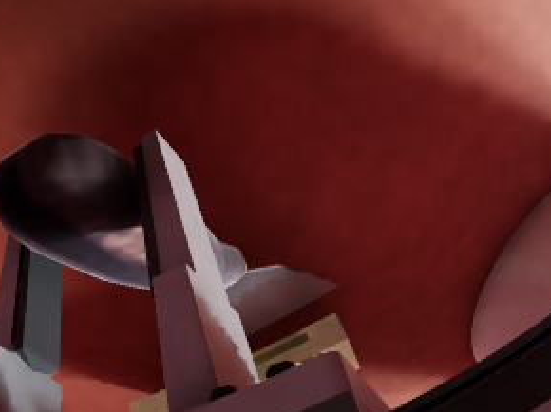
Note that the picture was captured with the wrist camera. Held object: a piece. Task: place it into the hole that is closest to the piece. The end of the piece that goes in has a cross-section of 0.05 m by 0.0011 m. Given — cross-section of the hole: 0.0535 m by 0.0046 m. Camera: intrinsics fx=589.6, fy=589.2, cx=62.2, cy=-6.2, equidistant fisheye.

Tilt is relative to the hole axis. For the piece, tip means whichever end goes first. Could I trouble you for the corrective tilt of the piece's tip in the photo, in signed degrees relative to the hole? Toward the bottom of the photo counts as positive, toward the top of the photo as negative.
+17°
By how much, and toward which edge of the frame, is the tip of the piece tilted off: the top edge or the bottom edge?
17° toward the top edge
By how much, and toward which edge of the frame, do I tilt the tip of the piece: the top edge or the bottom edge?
17° toward the bottom edge
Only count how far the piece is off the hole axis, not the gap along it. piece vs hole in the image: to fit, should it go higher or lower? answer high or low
low
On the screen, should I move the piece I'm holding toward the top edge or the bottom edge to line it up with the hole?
bottom
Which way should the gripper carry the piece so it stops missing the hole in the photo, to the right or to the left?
It should carry it to the left.
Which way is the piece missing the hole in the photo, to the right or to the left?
It's missing it to the right.
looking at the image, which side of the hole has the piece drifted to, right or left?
right
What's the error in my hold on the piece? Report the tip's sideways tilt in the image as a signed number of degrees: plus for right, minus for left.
8°
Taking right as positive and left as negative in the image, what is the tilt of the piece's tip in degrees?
8°
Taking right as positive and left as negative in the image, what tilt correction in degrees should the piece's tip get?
-8°
